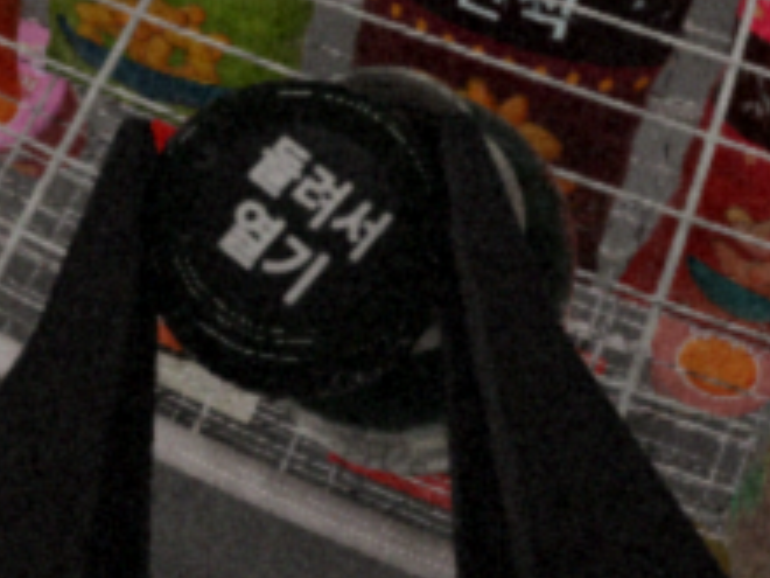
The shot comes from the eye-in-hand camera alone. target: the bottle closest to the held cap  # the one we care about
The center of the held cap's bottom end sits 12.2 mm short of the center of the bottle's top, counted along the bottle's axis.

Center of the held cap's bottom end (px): [297, 255]
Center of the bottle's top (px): [376, 165]
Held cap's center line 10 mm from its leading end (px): [296, 234]
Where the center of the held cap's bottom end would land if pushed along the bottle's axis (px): [309, 278]
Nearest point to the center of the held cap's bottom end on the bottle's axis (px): [370, 134]
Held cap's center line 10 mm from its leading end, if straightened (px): [285, 233]
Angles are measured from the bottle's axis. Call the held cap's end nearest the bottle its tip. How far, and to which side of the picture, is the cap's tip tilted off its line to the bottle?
7° to the left
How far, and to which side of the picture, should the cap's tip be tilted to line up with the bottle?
7° to the right
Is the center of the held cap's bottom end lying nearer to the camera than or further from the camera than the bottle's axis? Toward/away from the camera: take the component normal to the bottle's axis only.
Nearer
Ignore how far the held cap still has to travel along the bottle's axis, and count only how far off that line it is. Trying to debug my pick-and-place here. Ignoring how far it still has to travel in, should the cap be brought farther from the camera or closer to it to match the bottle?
Farther
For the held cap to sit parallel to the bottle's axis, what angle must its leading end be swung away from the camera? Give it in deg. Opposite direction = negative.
-3
